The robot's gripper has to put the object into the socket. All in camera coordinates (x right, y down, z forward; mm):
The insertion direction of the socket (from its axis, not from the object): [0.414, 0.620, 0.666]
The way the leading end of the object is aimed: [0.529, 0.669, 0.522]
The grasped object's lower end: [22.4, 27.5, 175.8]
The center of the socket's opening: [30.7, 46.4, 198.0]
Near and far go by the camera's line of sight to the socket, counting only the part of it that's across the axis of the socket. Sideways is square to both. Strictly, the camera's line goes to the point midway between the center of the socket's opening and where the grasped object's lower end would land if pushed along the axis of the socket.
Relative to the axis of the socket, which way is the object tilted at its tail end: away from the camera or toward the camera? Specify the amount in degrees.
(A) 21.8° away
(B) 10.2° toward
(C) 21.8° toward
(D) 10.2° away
D

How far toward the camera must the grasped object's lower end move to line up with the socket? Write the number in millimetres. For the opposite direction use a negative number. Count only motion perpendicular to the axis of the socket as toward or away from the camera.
-2.9

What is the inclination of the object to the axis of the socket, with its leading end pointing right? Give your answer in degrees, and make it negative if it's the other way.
4.1

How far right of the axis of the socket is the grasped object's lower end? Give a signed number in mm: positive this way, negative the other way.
3.6
